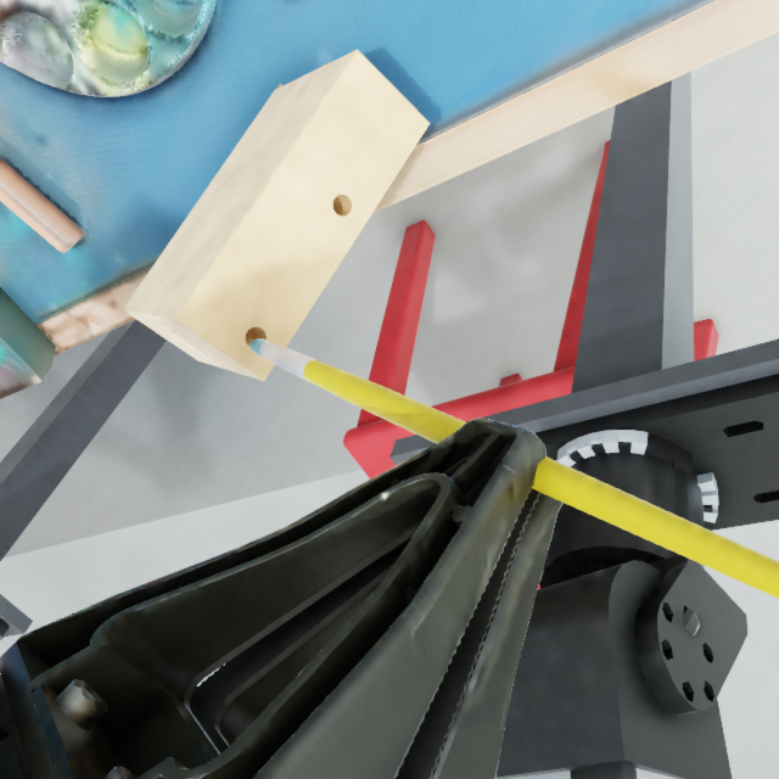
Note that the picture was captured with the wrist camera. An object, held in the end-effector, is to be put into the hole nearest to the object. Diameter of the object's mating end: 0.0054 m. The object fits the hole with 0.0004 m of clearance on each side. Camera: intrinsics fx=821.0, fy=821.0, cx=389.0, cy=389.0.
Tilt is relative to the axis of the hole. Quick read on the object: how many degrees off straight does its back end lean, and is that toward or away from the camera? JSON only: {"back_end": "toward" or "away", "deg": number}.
{"back_end": "toward", "deg": 1.6}
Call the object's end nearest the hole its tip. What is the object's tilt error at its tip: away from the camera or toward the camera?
The tip is off by 1.6° away from the camera.
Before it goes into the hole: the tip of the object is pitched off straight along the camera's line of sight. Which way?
Away from the lens
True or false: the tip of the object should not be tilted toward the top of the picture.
True
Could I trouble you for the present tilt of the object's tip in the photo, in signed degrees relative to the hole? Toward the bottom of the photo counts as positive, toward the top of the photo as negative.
-4.2°
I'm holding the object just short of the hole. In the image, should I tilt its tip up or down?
Down
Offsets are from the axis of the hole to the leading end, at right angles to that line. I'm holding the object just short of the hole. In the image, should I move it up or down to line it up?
up
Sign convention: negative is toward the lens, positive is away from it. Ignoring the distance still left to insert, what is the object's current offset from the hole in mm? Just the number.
-1.8
